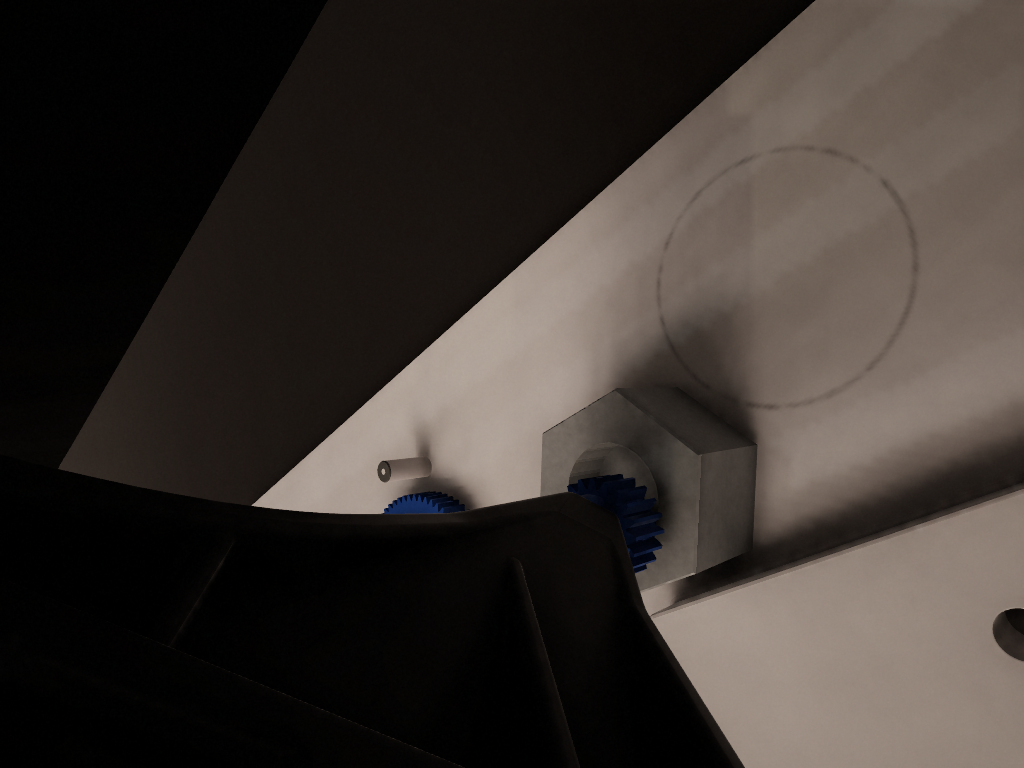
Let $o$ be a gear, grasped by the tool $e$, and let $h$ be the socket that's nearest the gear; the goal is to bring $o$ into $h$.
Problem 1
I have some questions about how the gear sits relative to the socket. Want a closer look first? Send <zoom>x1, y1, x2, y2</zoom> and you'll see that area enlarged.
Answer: <zoom>520, 420, 770, 670</zoom>
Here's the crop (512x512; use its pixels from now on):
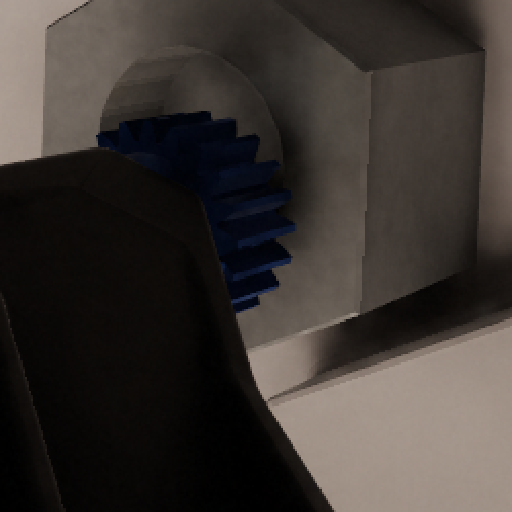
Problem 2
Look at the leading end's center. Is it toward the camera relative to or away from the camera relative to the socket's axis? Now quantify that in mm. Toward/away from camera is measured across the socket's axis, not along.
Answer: Toward, 4.0 mm
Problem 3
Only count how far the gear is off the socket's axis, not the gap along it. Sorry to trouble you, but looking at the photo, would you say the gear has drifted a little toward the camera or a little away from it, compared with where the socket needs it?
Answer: toward
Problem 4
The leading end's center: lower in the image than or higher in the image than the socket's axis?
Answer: Lower
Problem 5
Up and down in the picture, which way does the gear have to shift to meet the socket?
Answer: Up
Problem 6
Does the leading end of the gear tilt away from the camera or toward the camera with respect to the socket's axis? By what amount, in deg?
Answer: 0 degrees
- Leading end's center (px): (206, 212)
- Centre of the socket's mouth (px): (185, 158)
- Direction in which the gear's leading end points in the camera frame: [0.69, 0.01, 0.72]
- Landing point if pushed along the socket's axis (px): (228, 206)
